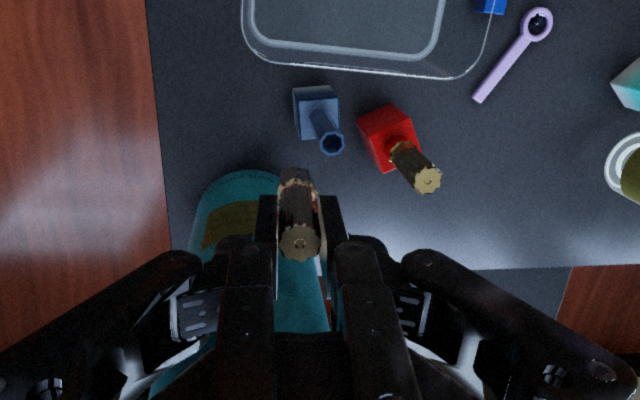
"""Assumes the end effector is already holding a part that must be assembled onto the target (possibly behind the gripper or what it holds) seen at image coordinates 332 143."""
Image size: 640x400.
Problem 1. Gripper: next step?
Swing the part's tail end 3° to the right, pivoting on its leading end. Move the part 22.9 mm to the right and 1.5 mm nearer to the camera. Then slide it straight on.
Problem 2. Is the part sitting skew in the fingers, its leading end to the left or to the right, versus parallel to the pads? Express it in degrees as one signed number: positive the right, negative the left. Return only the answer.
0
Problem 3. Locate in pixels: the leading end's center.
(295, 183)
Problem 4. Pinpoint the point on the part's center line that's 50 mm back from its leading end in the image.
(299, 239)
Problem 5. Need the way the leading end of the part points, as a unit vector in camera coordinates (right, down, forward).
[-0.08, -0.43, 0.90]
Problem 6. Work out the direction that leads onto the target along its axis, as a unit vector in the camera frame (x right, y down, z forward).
[-0.13, -0.42, 0.90]
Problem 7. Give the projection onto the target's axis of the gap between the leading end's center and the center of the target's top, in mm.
28.9 mm
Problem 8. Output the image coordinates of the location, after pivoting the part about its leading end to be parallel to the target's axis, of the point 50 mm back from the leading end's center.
(307, 237)
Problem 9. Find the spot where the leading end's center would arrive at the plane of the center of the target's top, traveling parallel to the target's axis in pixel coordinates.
(290, 161)
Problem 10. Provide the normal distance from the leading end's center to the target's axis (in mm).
23.0 mm
